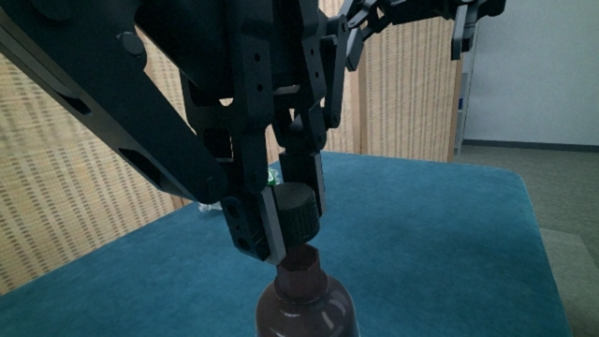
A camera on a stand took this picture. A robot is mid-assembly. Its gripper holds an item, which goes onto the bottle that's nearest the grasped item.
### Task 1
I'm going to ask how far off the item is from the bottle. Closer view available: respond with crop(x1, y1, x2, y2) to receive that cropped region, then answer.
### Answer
crop(220, 160, 360, 300)
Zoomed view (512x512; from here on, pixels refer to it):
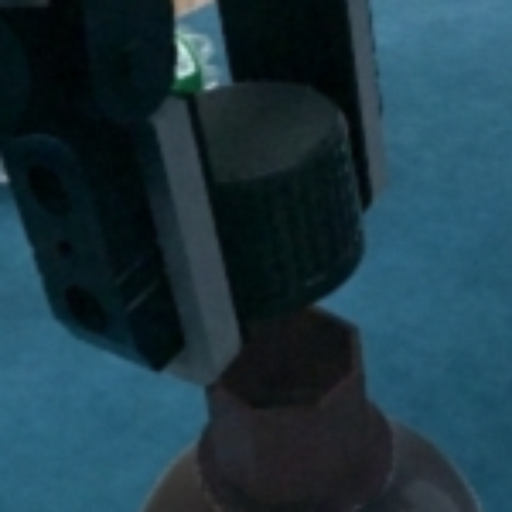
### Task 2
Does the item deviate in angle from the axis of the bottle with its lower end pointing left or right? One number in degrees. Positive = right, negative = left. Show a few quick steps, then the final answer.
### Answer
Lower end at [257, 249]
10 mm back along its center line: [245, 189]
If it were straight, that would be at [250, 187]
The difference has a component of 5.3 px left
At about 7.3 px/mm, that's 5.3 / 7.3 = 0.7 mm
Its rear end leans asin(0.7 / 10) = 4° that way, so its lower end points right
=> 4
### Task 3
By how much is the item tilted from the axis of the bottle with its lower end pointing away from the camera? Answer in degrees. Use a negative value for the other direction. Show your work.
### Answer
If it were straight, the item would be seen about 57° from end-on
It's seen about 55° from end-on
Its rear end leans 57 - 55 = 2° towards the camera, so its lower end points away from the camera
=> 2
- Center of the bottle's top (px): [283, 354]
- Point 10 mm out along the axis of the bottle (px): [276, 299]
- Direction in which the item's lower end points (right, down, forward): [0.16, 0.91, 0.38]
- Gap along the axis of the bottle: 19.7 mm
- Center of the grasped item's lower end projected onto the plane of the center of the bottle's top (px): [271, 362]
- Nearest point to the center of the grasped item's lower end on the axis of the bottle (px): [270, 242]
